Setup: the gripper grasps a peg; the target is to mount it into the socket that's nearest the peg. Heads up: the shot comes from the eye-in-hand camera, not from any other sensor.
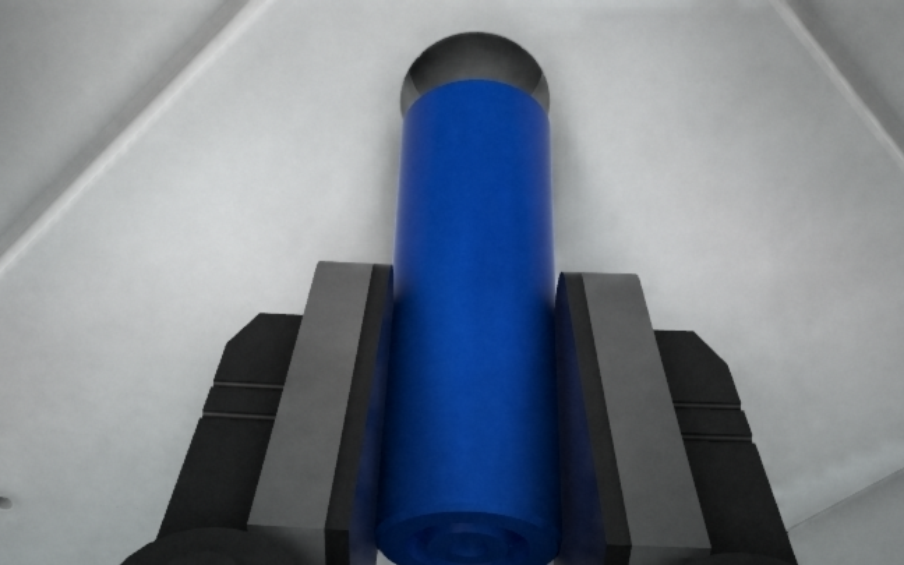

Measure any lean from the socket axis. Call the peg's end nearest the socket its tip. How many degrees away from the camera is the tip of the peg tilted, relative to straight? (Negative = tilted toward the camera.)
-21°
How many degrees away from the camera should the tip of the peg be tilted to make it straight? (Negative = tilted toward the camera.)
21°
